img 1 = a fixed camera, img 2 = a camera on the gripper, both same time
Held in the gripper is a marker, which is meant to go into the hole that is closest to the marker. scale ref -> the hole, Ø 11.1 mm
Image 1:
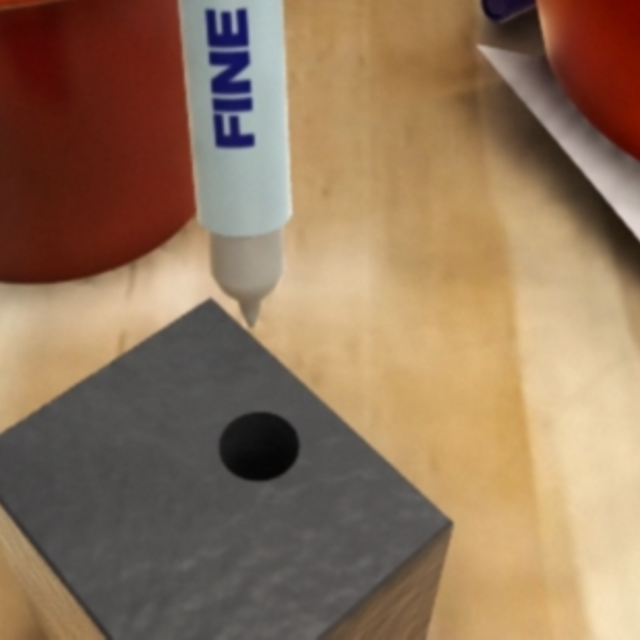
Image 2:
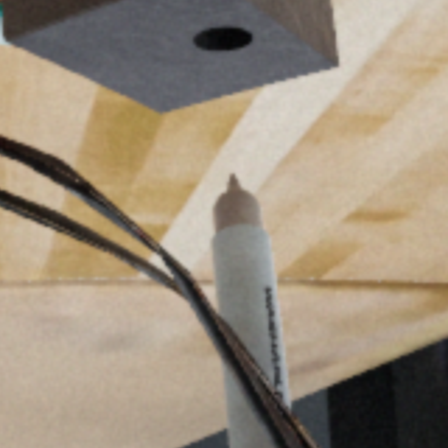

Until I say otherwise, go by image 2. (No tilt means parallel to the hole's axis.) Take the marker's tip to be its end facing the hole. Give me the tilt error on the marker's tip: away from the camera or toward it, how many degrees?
Away from the camera, 19°
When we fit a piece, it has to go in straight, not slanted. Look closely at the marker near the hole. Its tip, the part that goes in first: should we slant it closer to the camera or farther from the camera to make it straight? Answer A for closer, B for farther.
A
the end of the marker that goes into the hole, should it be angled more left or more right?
right
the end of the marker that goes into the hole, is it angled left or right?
left
